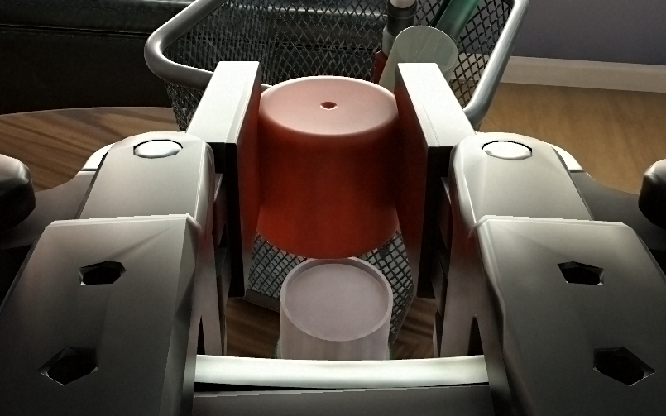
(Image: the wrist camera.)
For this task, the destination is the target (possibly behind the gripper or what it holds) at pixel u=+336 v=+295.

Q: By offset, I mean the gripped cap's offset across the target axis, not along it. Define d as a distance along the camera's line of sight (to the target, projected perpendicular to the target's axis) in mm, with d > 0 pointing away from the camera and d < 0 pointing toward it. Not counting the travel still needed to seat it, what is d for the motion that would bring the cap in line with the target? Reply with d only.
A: 3.8
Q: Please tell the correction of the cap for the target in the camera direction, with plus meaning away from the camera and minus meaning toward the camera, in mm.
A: +3.8 mm
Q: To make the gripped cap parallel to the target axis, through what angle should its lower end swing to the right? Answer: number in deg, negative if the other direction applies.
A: -1
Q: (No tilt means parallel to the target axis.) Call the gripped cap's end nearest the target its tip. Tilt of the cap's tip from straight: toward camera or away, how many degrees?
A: Toward, 8°
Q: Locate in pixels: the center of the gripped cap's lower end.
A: (325, 214)
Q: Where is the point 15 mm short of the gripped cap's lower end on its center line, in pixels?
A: (327, 140)
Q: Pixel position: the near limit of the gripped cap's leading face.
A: (322, 260)
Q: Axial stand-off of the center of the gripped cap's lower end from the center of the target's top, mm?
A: 25.8 mm
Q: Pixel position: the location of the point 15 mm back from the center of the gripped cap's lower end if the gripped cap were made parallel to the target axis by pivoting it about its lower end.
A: (328, 147)
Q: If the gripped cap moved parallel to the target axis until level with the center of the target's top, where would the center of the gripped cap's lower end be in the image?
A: (321, 308)
